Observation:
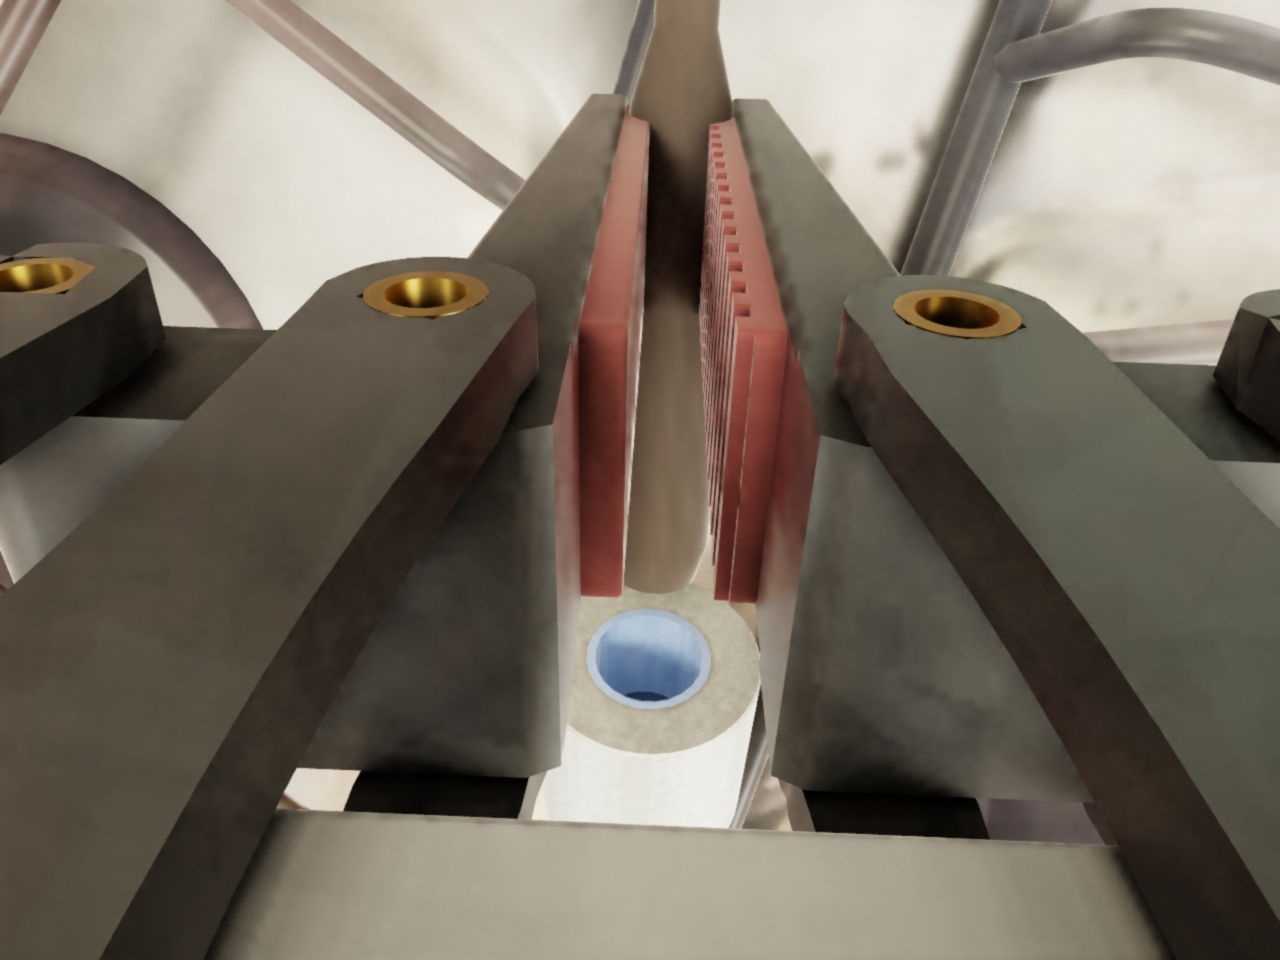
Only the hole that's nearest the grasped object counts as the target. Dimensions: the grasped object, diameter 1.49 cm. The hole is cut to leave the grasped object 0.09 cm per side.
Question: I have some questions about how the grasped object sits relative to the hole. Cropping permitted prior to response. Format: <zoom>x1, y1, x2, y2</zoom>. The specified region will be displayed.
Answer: <zoom>370, 200, 1070, 900</zoom>
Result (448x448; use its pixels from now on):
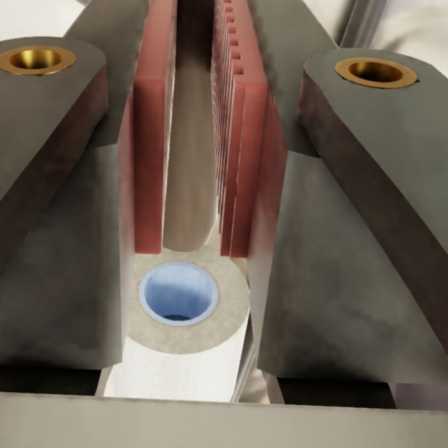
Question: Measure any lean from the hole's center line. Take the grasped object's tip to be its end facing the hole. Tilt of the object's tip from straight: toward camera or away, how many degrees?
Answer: Toward, 15.3°
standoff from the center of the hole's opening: 16.2 mm
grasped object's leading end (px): (181, 241)
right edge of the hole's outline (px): (212, 294)
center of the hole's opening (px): (178, 292)
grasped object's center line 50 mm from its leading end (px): (194, 21)
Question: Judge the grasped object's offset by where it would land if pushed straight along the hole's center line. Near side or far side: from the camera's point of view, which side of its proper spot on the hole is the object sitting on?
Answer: Far side
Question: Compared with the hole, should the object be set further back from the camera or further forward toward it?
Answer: Further forward
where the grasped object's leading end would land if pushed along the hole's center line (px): (178, 285)
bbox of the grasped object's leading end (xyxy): [155, 227, 208, 256]
